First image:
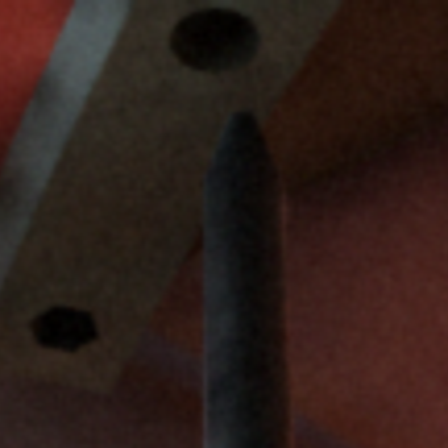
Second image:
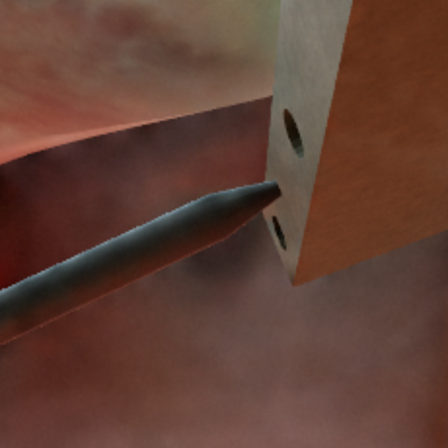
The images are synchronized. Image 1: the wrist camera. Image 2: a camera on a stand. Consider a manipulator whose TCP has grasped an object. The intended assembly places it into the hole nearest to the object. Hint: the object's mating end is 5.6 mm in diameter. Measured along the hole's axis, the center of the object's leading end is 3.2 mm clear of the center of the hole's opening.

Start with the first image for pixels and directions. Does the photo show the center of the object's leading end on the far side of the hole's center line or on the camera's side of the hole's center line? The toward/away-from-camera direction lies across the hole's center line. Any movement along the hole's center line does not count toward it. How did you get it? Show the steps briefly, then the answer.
The first image: leading end at (242, 119), hole at (214, 41)
The second image: leading end at (278, 187), hole at (293, 133)
Let g be the gap along the axis, d the offset away from the first image's camera, and s the offset to the right in the first image
s ≈ 2.0 mm
In the first image it looks 6.5 mm out along the axis: 0.51 g + 0.86 d - 0.01 s = 6.5
In the second image it looks 3.7 mm out along the axis: 0.98 g + 0.15 d - 0.15 s = 3.7
Solving: g = 3.2 mm, d = 5.7 mm
Final answer: Far side
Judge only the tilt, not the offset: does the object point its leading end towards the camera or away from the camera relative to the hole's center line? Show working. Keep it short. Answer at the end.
If it were straight, the object would be seen about 33° from end-on
It's seen about 41° from end-on
Its tail end leans 41 - 33 = 8° away from the camera, so its leading end points towards the camera
Final answer: Towards
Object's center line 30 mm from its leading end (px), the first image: (241, 402)
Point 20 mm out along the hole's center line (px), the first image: (210, 181)
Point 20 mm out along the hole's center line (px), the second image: (129, 189)
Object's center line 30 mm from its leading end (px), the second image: (41, 296)
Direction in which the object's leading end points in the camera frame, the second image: [0.91, -0.40, 0.14]
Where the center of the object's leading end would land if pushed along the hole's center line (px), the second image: (303, 179)
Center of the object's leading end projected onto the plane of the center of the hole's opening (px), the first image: (242, 99)
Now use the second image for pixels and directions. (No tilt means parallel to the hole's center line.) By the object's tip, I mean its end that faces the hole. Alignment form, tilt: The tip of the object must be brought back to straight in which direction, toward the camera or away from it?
The tip must be brought back 5° away from the camera.
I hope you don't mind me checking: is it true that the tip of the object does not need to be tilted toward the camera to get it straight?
Yes
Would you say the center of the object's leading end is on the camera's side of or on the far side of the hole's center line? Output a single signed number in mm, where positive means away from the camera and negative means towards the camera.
2.7
